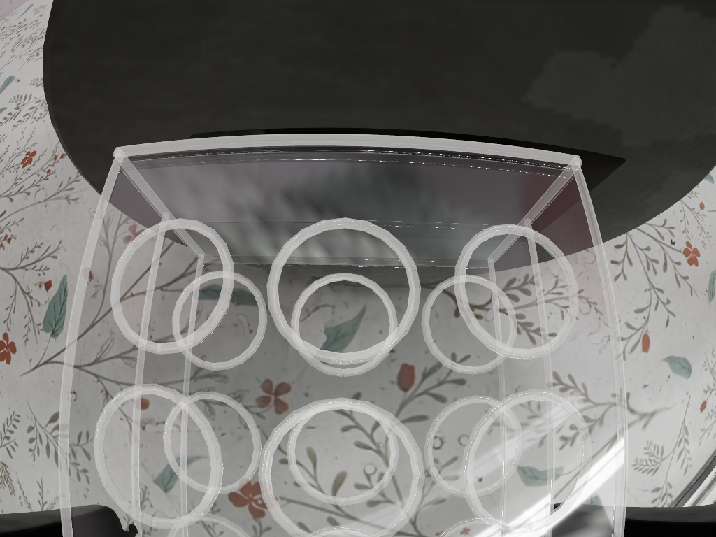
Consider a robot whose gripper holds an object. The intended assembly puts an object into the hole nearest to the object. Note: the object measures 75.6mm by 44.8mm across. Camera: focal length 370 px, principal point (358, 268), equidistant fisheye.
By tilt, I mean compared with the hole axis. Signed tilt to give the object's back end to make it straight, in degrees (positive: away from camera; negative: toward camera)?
+5°

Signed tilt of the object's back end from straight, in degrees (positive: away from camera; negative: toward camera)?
-5°

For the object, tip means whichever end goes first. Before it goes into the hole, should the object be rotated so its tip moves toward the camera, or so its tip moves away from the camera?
It should be rotated so its tip moves toward the camera.

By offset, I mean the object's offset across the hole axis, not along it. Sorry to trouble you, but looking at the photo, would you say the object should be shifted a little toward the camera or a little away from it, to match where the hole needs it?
away

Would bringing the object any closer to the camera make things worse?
Yes

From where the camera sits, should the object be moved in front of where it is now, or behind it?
behind

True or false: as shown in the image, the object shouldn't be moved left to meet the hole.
True
